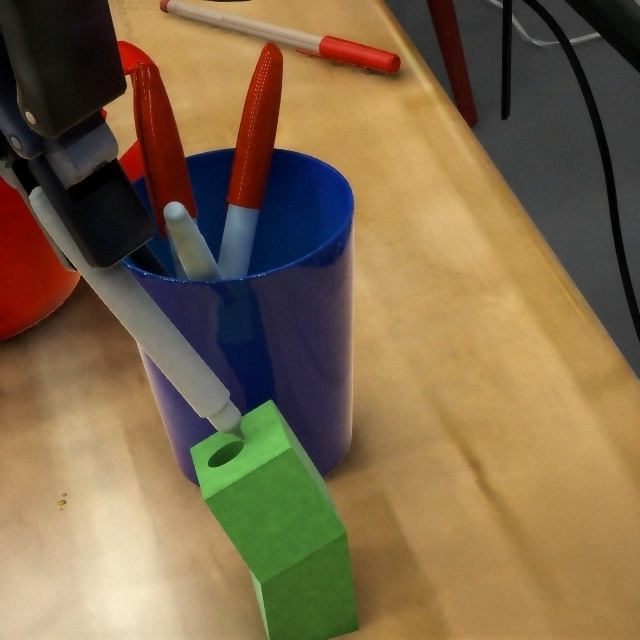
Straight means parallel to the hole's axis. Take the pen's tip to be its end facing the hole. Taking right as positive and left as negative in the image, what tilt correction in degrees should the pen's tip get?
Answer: -5.7°

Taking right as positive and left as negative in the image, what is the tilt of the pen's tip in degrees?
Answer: 5.7°

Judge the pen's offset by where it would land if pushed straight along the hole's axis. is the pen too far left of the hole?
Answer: no

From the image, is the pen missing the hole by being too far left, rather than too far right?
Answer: No

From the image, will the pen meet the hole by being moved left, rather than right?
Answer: Yes

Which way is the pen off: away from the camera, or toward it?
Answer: away

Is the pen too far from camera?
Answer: Yes

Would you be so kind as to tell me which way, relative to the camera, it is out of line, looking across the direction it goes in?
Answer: Away from the camera

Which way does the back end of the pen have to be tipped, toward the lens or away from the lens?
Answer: Away from the lens

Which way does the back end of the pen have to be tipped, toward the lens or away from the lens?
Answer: Away from the lens

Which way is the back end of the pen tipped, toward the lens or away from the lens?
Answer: Toward the lens
